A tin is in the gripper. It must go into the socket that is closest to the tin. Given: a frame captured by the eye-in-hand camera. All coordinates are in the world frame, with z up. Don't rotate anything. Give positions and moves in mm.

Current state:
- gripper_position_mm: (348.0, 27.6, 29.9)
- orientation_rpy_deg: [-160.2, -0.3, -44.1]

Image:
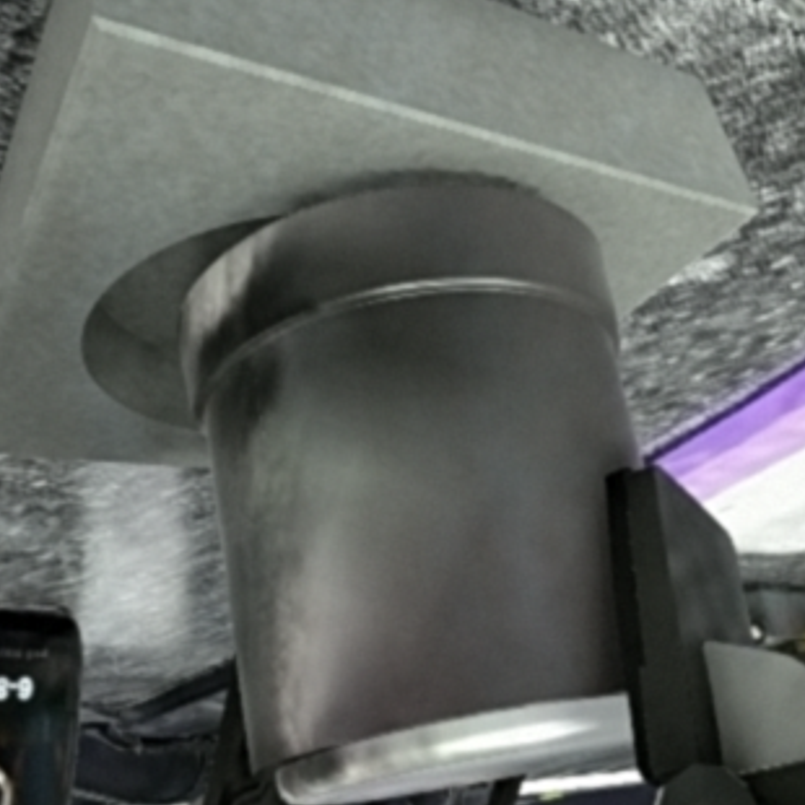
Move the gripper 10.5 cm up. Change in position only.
(0.0, 0.0, 105.0)
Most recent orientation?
[-160.2, -0.3, -44.1]
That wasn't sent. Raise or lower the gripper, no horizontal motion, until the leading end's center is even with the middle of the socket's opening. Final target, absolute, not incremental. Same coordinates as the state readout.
(348.0, 27.6, 26.6)
